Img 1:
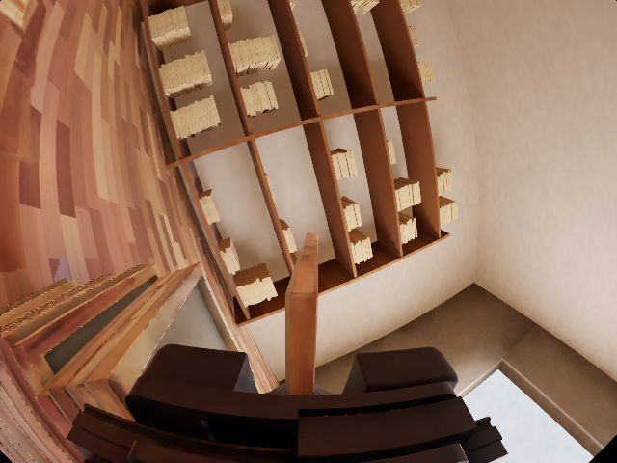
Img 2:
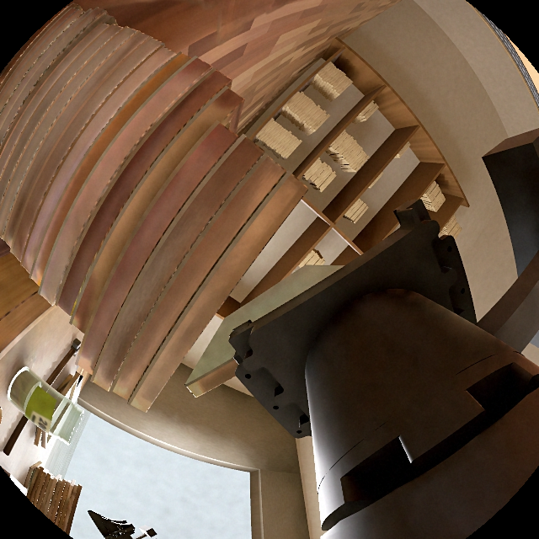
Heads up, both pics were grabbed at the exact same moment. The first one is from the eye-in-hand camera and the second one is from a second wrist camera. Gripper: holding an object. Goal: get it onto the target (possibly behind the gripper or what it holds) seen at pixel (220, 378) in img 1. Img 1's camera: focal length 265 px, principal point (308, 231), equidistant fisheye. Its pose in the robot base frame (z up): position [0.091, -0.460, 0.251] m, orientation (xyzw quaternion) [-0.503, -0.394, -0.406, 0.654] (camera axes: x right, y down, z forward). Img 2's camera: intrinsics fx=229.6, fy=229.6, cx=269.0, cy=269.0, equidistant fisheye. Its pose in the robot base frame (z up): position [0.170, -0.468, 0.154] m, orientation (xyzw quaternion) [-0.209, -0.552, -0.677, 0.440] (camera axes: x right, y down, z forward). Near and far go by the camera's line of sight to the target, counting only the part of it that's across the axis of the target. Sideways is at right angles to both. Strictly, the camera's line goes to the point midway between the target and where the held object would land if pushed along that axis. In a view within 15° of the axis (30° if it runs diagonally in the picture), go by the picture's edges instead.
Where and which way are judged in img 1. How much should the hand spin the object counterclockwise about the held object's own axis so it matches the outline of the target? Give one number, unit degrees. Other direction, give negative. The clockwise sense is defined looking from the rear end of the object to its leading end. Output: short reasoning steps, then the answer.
Across its leading end, its midline runs from (298, 400) to (301, 248)
Matched to the target, that would run from (298, 399) to (301, 248)
So it's rolled about 1° clockwise
=> 1
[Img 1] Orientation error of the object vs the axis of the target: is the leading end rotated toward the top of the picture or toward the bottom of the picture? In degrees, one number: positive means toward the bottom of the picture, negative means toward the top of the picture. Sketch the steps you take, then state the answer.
Leading end at (299, 335)
10 mm back along its center line: (310, 336)
If it were straight, that would be at (310, 331)
The difference has a component of 4.6 px toward the bottom of the picture
At about 1.1 px/mm, that's 4.6 / 1.1 = 4.2 mm
Its rear end leans asin(4.2 / 10) = 25° that way, so its leading end points toward the top of the picture
=> -25
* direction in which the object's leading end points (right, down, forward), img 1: [-1.00, -0.03, 0.03]
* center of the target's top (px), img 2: (213, 271)
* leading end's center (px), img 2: (267, 303)
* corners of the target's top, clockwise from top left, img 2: (249, 207), (312, 187), (145, 414), (184, 297)
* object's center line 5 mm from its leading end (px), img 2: (269, 307)
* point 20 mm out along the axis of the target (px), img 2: (230, 282)
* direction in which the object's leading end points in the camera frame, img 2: [-0.55, -0.83, -0.05]
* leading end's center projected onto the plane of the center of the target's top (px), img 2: (213, 266)
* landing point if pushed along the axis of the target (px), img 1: (223, 363)
